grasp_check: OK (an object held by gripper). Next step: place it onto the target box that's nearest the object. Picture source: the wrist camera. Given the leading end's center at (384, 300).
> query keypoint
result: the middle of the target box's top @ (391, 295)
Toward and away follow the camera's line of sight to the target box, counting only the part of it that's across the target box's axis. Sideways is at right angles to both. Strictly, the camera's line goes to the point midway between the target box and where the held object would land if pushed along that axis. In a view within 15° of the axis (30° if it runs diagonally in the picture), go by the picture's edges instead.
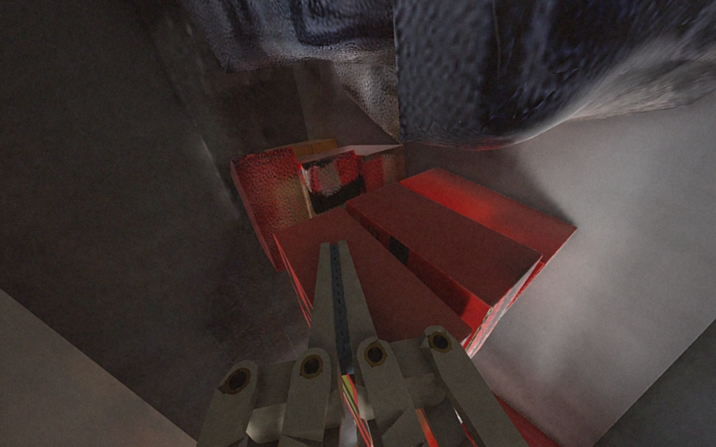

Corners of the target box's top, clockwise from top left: (344, 200), (493, 308), (439, 395), (351, 290)
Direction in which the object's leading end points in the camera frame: [0.84, -0.37, 0.41]
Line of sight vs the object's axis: 69.4 degrees
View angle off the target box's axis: 64.4 degrees
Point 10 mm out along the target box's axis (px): (381, 302)
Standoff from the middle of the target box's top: 4.7 mm
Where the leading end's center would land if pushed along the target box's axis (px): (388, 297)
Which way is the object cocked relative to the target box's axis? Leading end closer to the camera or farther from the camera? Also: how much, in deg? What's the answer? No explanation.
2.9 degrees closer
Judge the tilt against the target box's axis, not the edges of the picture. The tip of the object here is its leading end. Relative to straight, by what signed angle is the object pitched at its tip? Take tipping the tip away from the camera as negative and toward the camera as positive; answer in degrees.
+2.9°
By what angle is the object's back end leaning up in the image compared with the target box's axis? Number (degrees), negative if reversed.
1.7
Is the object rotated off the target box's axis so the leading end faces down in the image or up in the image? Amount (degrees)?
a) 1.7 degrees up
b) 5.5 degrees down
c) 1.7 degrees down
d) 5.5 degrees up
c
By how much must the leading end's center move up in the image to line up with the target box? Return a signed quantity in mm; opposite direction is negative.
0.3
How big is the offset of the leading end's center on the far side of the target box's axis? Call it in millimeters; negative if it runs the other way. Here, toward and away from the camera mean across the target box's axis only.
5.9
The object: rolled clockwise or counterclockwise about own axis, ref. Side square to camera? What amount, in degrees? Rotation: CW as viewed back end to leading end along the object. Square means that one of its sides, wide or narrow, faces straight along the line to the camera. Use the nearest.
23.9 degrees counterclockwise
